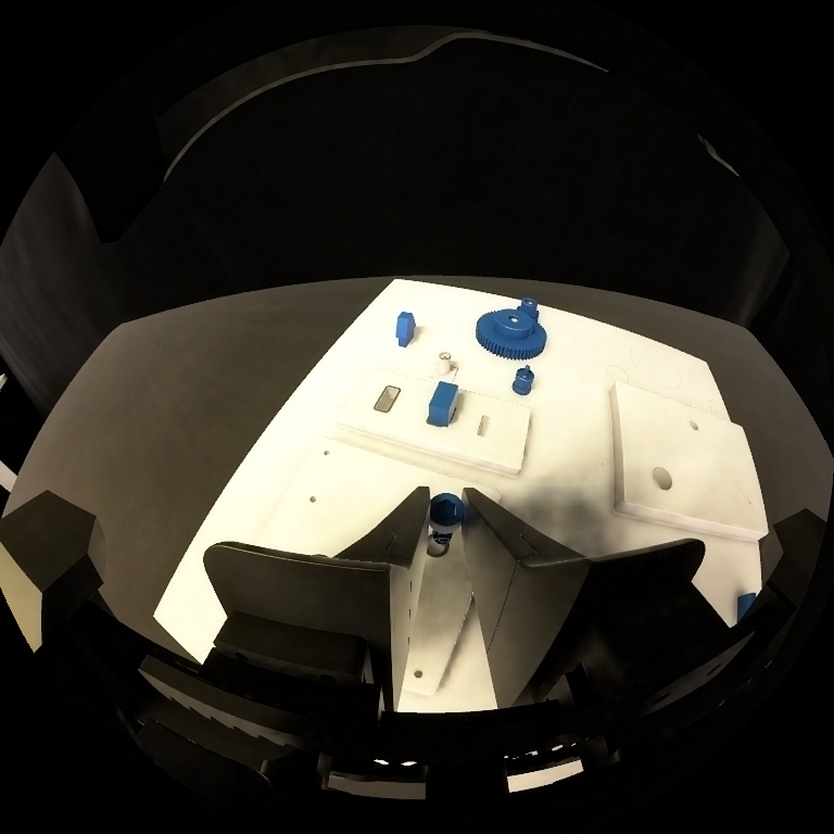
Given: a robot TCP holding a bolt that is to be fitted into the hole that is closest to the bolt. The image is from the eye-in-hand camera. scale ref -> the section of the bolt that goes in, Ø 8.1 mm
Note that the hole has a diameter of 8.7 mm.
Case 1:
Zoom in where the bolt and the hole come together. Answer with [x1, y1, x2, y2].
[370, 490, 480, 600]
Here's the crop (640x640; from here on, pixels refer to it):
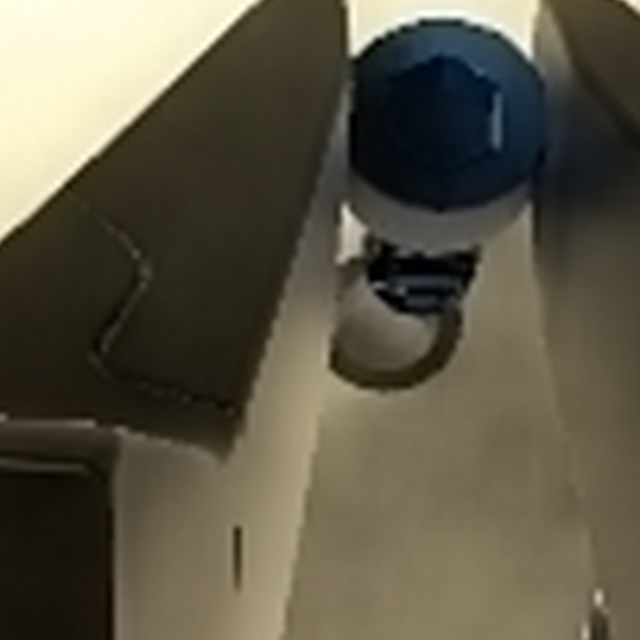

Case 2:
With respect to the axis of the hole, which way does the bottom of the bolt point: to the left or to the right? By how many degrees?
0 degrees

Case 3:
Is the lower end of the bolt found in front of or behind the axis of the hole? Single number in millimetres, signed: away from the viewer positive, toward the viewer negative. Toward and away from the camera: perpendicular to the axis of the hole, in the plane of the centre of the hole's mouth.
-1.6

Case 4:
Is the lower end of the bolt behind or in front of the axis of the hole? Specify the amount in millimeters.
in front, 1.6 mm

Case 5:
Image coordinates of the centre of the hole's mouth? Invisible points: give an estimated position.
[385, 320]

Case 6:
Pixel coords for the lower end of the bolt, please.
[419, 263]

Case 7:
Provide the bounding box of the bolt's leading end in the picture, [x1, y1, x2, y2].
[362, 211, 477, 317]

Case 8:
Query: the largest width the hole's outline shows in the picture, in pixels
107 px

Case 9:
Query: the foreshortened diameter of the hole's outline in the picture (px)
98 px

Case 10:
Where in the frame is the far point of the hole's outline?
[392, 271]

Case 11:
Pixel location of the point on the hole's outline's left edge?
[332, 313]

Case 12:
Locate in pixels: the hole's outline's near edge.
[378, 370]

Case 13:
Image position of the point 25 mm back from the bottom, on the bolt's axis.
[439, 132]

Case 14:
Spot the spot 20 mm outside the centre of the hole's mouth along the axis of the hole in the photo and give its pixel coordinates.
[393, 247]

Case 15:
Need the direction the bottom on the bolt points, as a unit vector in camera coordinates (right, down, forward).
[0.02, 0.65, 0.76]

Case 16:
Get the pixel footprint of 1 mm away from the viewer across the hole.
11.3

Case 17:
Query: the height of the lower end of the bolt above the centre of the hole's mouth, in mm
21.8 mm

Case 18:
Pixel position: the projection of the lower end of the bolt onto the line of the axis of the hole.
[394, 240]

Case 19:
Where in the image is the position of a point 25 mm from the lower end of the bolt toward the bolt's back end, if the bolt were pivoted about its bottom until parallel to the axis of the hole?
[439, 139]

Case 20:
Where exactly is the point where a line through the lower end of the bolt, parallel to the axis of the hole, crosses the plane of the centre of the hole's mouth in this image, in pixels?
[407, 341]

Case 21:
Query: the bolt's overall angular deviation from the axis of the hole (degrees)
1 degree
